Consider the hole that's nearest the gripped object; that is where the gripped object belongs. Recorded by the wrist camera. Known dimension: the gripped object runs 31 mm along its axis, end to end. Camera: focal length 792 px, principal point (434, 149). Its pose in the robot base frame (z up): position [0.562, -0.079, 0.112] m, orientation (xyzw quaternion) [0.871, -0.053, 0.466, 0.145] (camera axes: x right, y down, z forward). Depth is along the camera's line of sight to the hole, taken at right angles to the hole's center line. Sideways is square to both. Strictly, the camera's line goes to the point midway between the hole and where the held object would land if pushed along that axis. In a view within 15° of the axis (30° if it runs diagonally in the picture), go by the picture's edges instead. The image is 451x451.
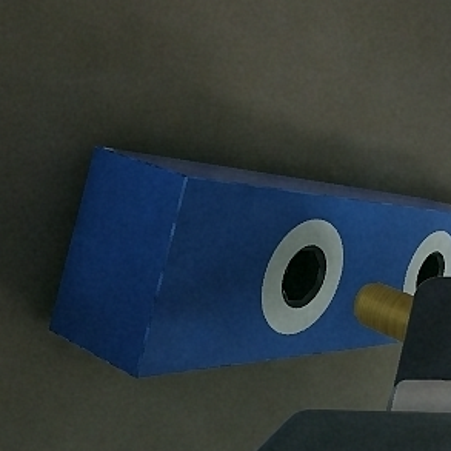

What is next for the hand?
Move the gripped object 6 mm toward the camera. Then push it straight in.
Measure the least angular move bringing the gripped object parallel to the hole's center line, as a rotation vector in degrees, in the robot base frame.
[-1, 1, 0]
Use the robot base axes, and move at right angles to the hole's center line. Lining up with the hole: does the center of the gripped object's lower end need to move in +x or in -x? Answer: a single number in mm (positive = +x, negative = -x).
-5
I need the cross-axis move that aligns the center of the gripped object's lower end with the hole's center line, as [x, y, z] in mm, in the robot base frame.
[-5.0, 3.8, 0.0]
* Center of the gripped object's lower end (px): (363, 300)
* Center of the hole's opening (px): (304, 276)
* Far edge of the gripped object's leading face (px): (374, 304)
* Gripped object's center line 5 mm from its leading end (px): (385, 309)
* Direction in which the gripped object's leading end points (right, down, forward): [-0.82, -0.22, 0.53]
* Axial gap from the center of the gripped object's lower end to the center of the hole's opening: 9 mm
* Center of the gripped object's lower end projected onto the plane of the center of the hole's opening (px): (323, 285)
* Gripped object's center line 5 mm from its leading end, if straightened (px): (385, 309)
